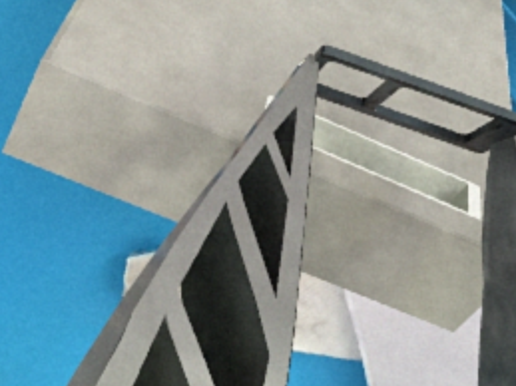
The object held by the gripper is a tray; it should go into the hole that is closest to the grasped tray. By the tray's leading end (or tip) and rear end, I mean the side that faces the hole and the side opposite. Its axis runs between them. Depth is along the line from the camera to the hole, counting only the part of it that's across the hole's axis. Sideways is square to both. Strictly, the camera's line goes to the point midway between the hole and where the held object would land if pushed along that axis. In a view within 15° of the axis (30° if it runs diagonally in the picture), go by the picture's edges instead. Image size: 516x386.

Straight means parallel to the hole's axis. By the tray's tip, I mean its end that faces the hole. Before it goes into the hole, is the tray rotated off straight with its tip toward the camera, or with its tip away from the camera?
It's rotated with its tip away from the camera.
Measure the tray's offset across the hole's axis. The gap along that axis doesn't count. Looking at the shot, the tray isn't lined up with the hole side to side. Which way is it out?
Left
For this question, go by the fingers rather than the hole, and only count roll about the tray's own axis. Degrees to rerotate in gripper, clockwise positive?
-2°
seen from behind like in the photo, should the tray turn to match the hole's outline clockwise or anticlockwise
clockwise
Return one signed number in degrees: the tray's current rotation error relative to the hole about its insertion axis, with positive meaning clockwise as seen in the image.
-5
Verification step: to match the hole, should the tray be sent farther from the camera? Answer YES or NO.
YES
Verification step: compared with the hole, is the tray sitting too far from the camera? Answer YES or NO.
NO
